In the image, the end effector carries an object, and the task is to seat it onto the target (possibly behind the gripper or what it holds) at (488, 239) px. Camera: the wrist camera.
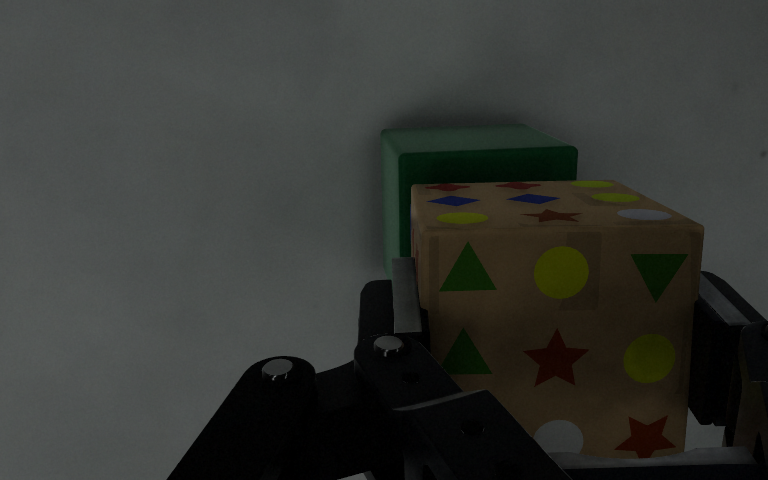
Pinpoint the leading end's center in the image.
[509, 279]

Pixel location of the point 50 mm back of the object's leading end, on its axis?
[553, 352]

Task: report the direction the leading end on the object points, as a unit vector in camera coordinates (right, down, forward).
[0.00, -0.24, 0.97]

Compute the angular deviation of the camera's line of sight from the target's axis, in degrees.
23 degrees

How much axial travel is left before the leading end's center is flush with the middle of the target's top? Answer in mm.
9 mm

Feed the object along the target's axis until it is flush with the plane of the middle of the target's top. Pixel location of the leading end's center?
[500, 267]

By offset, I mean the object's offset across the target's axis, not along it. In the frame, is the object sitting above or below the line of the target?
Below

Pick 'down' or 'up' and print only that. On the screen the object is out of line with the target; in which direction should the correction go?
up

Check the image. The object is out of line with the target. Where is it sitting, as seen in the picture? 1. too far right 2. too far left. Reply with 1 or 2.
1

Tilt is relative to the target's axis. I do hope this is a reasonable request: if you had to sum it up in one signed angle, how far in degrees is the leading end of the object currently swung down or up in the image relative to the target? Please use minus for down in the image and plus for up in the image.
-3°

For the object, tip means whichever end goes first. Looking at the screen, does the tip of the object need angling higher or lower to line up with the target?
Higher

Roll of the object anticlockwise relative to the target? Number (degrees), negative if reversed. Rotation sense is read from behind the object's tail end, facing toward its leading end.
-1

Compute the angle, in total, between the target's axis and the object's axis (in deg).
7 degrees
